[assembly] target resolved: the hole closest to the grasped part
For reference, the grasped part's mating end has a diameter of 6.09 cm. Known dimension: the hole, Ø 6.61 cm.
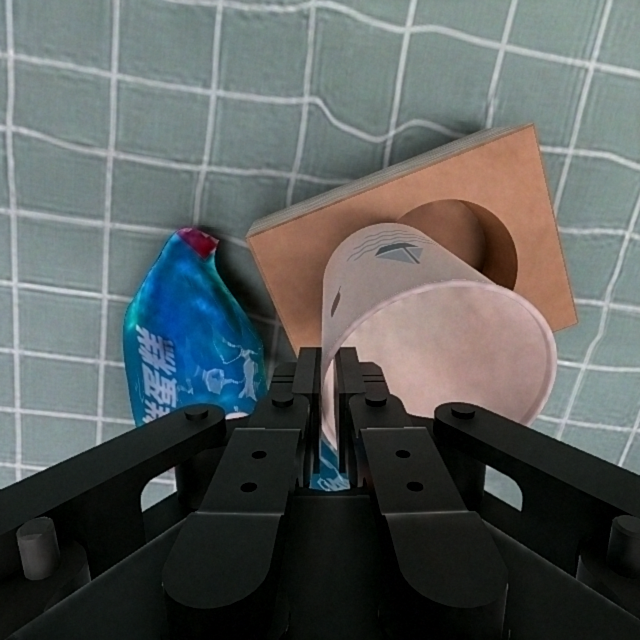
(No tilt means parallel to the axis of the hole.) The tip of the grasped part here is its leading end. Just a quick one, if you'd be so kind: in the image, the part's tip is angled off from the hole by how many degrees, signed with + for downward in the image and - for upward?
-12°
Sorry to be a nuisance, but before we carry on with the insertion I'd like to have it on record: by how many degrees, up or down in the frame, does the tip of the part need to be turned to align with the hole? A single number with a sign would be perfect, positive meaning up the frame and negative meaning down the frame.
-12°
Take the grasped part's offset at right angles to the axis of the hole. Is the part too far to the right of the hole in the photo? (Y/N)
N
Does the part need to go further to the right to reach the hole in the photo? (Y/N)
Y
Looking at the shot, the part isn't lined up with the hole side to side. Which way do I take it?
Right
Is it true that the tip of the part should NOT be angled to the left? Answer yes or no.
yes
